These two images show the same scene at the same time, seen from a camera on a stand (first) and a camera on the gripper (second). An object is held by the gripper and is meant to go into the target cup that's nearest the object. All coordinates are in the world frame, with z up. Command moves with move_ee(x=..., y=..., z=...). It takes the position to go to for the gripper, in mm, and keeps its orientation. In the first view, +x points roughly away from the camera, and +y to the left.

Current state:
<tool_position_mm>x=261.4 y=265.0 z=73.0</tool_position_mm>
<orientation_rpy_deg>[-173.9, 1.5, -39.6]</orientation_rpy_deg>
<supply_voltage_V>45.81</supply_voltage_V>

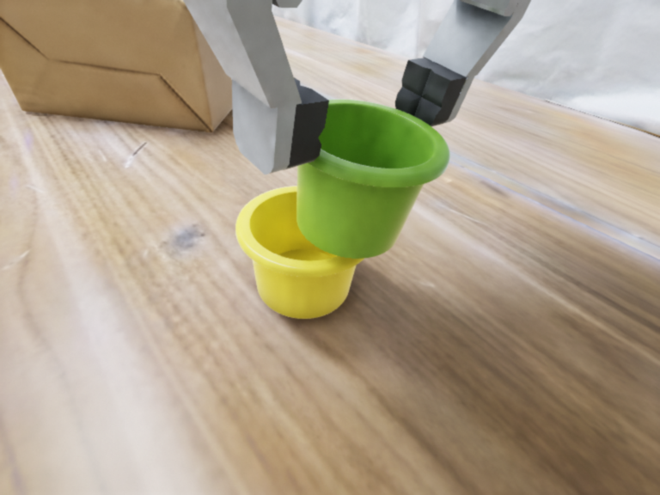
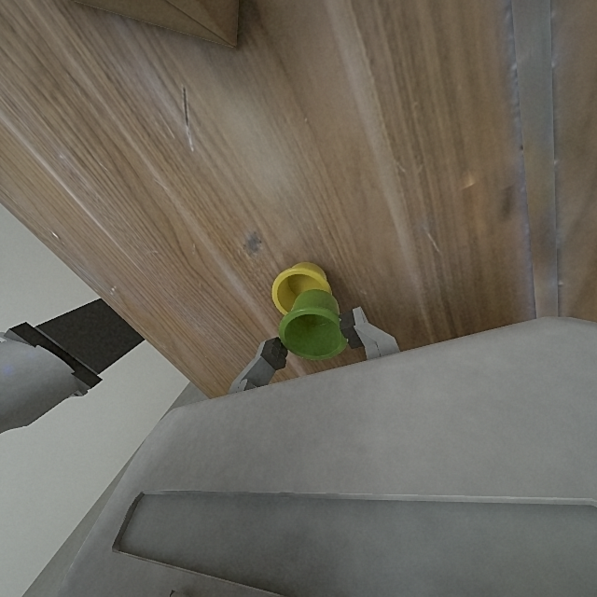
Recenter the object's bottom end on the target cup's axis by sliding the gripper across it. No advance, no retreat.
move_ee(x=263.1, y=281.1, z=73.0)
